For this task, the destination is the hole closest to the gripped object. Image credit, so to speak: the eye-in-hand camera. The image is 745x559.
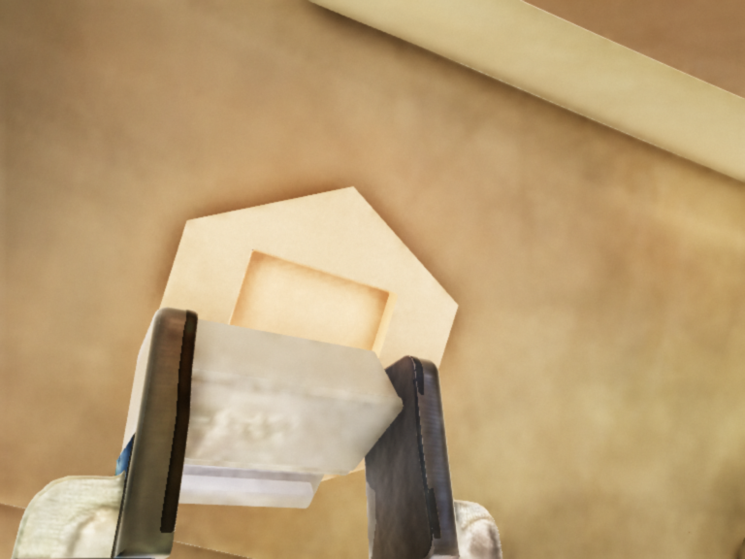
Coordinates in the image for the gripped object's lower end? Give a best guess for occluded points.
(255, 411)
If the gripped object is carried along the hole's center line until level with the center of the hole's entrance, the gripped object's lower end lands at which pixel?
(258, 376)
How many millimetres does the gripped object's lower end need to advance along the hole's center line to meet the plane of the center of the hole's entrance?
Unclear from nearly end-on: about 32 to 50 mm. A look from the side would settle it.
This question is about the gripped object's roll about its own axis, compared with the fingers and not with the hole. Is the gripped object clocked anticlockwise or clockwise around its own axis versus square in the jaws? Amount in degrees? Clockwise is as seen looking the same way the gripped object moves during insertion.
0.7° anticlockwise
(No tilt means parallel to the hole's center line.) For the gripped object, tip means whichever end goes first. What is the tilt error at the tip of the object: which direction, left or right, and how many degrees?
Left, 8.2°
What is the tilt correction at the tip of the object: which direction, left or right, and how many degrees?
Right, 8.2°
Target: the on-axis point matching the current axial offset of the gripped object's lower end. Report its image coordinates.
(314, 368)
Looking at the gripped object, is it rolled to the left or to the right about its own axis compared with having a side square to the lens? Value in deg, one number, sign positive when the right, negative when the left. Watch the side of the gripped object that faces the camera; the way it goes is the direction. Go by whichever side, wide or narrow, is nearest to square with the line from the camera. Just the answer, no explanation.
26.2
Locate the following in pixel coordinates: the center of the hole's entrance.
(304, 343)
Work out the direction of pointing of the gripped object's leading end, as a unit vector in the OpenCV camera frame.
[-0.30, -0.47, 0.83]
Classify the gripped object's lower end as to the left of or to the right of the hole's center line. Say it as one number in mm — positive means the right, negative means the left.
-13.1
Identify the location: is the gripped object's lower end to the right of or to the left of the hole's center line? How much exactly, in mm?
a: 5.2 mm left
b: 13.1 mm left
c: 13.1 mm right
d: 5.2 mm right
b
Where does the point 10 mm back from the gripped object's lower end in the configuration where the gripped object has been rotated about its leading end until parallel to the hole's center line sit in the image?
(254, 424)
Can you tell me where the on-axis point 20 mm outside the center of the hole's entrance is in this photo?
(309, 356)
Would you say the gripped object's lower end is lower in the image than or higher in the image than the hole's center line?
lower
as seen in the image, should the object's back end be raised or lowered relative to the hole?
it should be raised.
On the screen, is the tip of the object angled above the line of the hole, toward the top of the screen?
Yes
